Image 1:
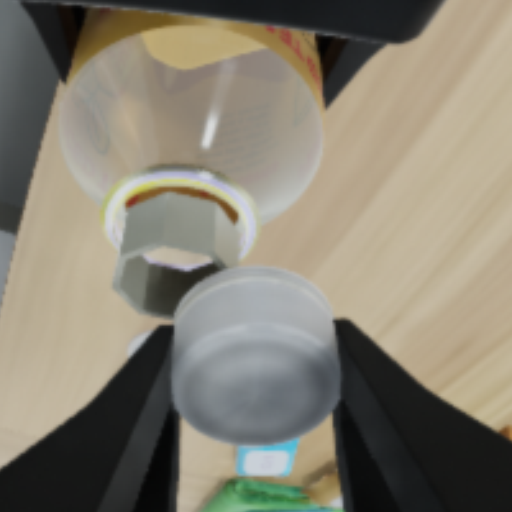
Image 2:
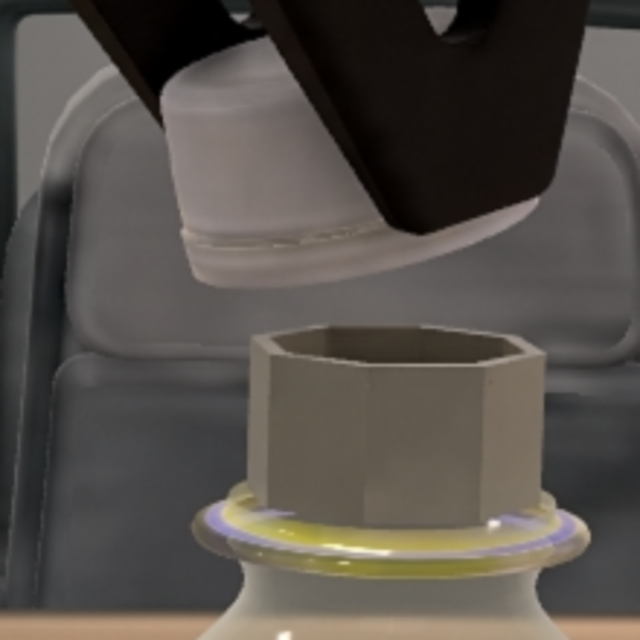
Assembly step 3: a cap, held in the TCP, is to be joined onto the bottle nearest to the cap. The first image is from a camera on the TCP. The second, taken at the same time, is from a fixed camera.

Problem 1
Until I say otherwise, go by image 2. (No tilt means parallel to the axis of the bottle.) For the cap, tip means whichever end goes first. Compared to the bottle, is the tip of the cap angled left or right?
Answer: Right.

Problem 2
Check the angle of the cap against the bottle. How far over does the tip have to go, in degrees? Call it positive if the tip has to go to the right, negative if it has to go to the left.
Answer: -14.0°

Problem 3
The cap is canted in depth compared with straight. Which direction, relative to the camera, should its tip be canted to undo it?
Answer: Toward the camera

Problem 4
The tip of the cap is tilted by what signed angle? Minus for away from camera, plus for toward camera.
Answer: -6.6°

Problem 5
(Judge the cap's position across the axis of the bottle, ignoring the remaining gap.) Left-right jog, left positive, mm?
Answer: -2.8 mm

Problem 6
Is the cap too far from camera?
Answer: Yes

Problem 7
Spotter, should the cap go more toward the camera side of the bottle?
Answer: Yes

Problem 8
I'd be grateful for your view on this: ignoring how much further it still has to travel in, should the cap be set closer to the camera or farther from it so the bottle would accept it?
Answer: closer
